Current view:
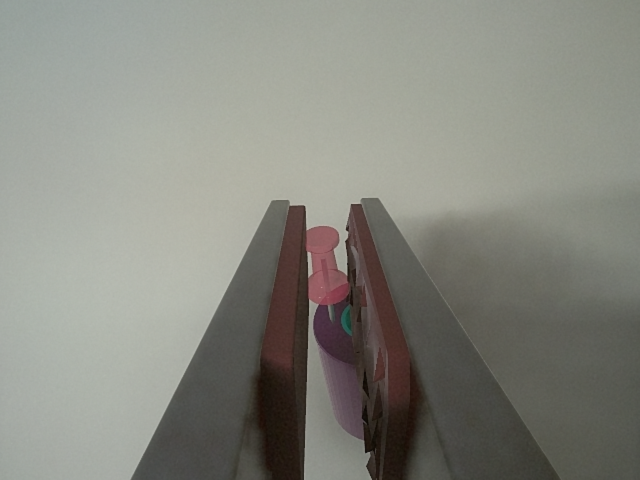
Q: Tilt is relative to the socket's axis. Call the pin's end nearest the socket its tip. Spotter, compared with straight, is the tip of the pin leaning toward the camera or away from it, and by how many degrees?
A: Toward the camera, 5.5°
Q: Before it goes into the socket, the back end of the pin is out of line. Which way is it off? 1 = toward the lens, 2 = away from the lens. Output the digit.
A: 2
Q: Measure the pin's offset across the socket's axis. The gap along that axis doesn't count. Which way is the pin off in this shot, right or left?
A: It's off to the left.
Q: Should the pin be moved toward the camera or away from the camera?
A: away from the camera
